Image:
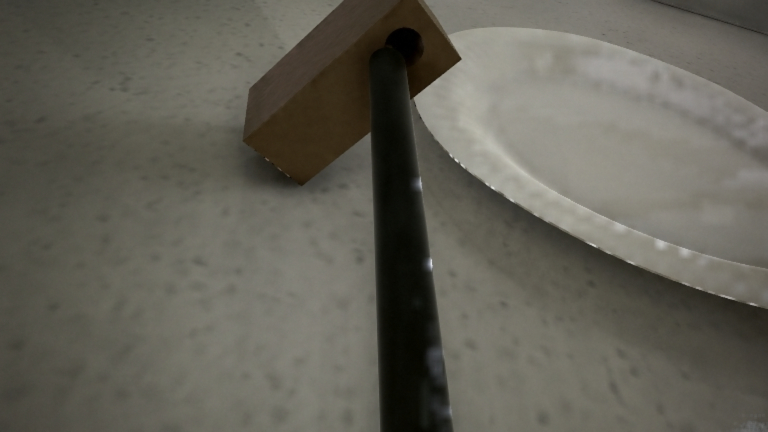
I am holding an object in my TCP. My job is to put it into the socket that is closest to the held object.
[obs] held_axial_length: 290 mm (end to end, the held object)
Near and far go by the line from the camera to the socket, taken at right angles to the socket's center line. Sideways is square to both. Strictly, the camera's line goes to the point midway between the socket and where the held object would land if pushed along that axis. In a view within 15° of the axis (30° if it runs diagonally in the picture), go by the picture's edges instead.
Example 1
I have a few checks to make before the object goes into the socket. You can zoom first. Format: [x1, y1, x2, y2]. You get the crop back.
[310, 0, 470, 160]
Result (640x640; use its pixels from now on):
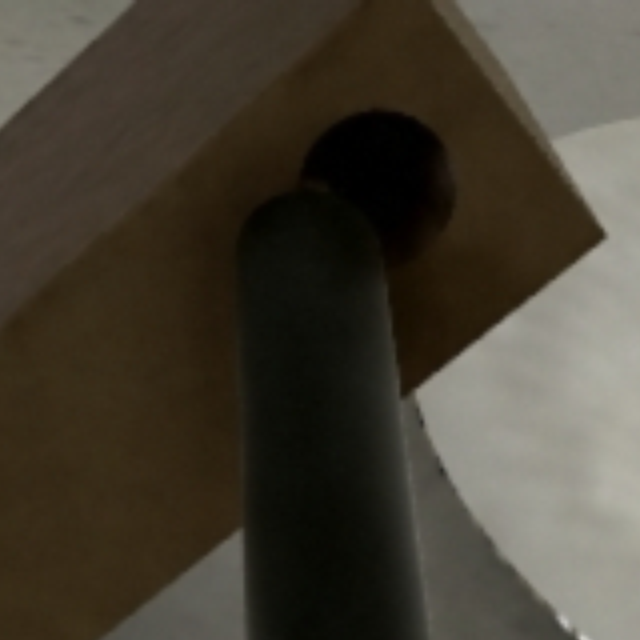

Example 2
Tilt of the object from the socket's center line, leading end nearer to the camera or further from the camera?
nearer

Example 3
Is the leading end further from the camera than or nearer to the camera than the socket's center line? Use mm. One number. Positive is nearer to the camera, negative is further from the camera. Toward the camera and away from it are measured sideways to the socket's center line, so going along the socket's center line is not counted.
-1

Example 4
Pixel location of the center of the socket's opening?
(377, 192)

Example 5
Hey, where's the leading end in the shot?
(307, 256)

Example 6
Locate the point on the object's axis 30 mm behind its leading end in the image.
(325, 525)

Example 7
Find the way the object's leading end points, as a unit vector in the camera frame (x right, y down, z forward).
[-0.03, -0.72, 0.69]

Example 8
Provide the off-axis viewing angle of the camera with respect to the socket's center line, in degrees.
25.1°

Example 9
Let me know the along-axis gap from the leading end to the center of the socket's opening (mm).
3 mm

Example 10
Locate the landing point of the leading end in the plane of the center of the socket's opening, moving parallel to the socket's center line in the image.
(301, 237)

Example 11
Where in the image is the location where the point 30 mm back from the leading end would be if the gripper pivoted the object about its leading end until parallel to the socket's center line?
(387, 488)
